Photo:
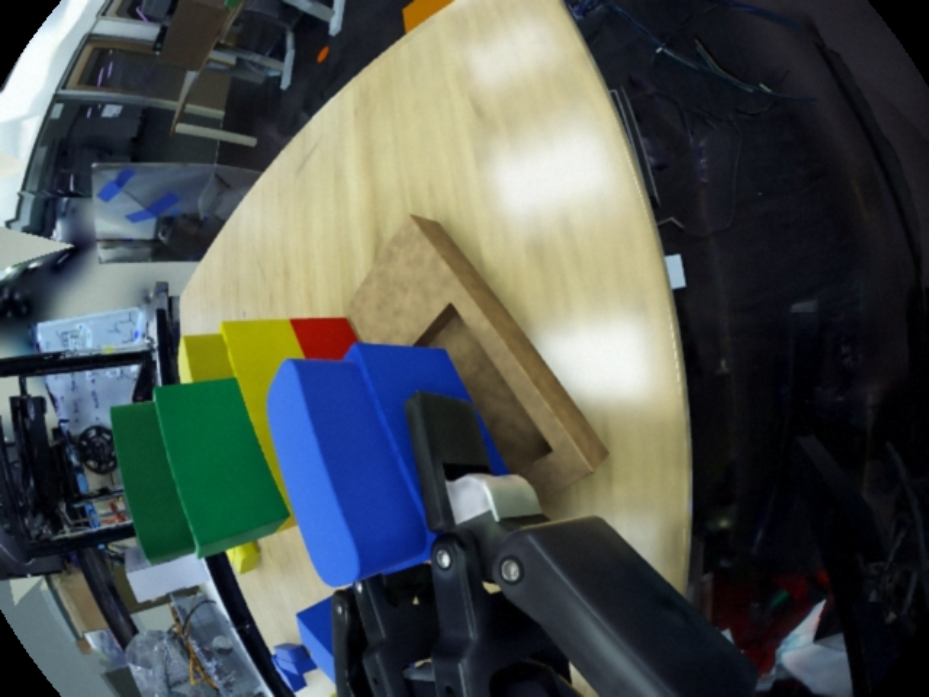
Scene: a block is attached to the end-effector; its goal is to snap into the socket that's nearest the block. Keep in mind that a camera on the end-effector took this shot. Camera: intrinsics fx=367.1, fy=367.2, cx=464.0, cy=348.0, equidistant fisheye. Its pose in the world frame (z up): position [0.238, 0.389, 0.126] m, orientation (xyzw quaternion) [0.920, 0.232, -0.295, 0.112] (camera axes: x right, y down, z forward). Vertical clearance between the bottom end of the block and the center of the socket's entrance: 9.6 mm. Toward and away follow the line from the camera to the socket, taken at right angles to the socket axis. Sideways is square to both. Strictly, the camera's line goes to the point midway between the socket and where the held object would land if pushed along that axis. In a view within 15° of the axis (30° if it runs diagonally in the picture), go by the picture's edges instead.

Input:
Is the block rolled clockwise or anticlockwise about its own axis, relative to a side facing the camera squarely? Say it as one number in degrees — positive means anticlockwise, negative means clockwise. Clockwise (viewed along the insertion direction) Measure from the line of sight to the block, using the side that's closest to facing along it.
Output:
+17.8

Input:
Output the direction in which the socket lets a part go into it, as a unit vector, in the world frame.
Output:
[0.00, 0.00, -1.00]

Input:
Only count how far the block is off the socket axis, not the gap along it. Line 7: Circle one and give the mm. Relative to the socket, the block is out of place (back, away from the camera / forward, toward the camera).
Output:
Back, away from the camera, 6.2 mm

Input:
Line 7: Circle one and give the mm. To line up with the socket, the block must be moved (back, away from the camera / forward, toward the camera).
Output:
Forward, toward the camera, 6.2 mm

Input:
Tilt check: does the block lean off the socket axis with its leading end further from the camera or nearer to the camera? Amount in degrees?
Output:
nearer, 1.1 deg

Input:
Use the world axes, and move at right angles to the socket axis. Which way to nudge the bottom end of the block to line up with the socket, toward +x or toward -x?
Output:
-x

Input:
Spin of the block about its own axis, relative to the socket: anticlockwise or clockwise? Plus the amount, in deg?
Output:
clockwise, 1.0 deg

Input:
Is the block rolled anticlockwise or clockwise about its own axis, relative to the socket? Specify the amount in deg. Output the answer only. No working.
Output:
clockwise, 1.0 deg

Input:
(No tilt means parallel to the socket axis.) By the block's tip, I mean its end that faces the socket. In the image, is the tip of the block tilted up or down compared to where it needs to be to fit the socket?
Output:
down

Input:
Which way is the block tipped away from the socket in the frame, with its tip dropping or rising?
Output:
dropping

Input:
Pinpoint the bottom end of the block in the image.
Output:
(455, 445)

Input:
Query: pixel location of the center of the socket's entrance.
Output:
(469, 398)

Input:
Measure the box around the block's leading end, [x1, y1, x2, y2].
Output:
[399, 347, 529, 538]

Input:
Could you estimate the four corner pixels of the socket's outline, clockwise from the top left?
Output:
(450, 301), (553, 451), (488, 491), (404, 355)

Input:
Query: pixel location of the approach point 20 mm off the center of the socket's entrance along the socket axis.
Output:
(433, 409)

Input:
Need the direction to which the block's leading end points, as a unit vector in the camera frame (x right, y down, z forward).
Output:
[0.65, 0.05, 0.76]

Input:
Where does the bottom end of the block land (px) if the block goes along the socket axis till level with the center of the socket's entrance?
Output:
(471, 438)

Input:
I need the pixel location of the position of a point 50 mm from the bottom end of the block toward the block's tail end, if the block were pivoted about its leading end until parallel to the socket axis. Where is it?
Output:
(337, 493)
